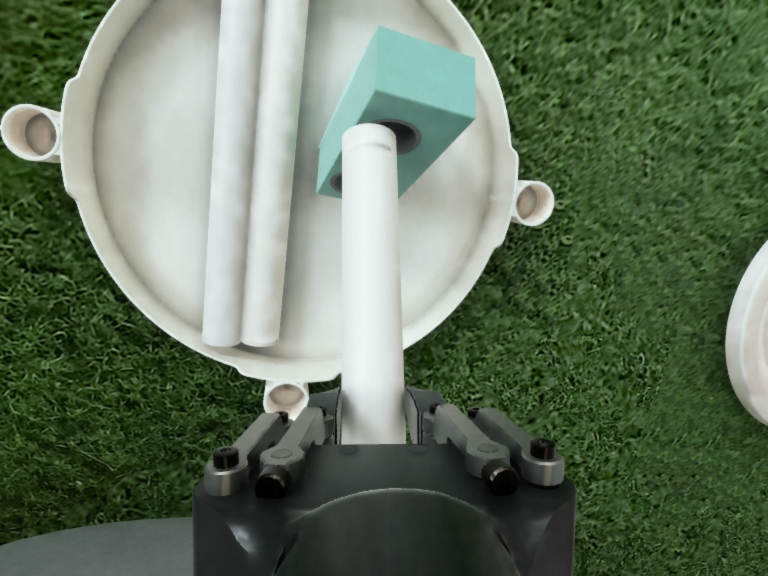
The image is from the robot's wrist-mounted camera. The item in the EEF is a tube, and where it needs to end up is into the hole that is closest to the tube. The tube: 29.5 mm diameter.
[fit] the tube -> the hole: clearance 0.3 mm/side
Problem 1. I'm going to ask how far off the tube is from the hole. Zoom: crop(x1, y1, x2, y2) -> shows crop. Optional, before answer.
crop(210, 10, 520, 320)
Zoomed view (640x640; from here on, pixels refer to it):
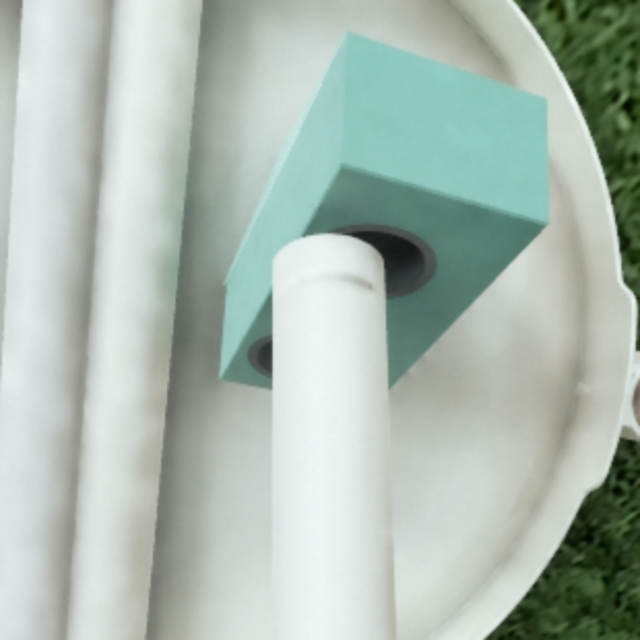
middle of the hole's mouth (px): (370, 264)
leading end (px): (328, 266)
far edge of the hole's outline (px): (368, 294)
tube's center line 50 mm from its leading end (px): (331, 441)
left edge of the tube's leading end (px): (272, 266)
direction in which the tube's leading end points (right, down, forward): [-0.02, -0.96, 0.27]
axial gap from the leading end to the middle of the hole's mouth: 6.2 mm
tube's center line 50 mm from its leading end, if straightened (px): (319, 441)
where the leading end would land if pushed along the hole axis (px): (329, 246)
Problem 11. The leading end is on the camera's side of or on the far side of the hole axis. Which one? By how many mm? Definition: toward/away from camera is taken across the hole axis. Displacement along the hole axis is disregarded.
camera's side, 7.5 mm
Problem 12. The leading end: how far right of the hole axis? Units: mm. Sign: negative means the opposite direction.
-11.4
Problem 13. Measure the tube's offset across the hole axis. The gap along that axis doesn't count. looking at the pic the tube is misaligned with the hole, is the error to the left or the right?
to the left
